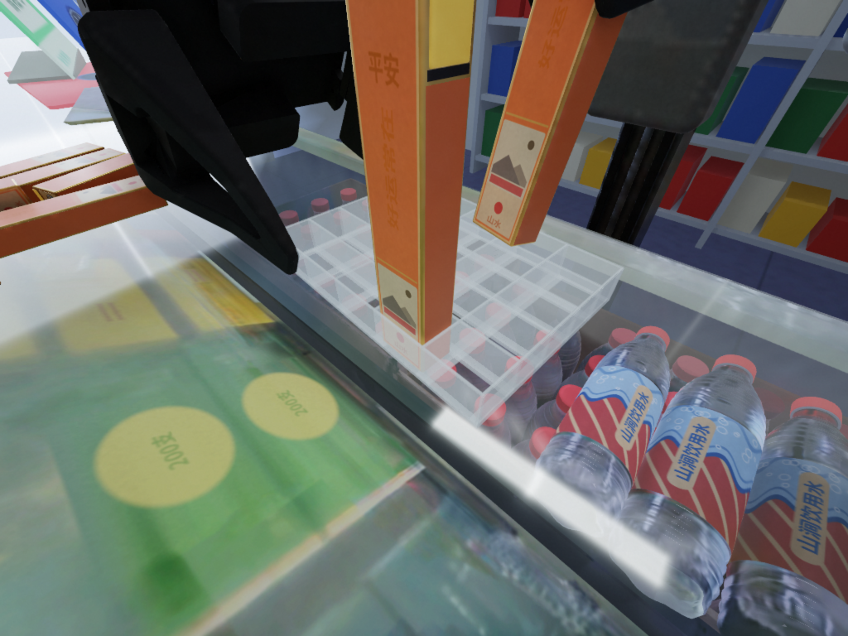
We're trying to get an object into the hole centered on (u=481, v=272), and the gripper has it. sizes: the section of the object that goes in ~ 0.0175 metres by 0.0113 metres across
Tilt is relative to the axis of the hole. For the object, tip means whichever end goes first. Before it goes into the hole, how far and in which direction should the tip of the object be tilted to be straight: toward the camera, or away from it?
9° away from the camera
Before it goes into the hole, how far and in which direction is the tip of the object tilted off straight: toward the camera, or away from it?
9° toward the camera
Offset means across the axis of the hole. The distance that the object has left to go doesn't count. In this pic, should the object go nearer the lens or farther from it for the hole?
Nearer
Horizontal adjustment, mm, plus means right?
-4.5 mm
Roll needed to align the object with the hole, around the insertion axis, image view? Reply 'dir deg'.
ccw 9
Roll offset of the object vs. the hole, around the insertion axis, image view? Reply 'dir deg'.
cw 9
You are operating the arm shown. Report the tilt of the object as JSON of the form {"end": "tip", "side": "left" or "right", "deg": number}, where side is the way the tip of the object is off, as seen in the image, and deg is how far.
{"end": "tip", "side": "left", "deg": 9}
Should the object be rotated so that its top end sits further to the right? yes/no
no
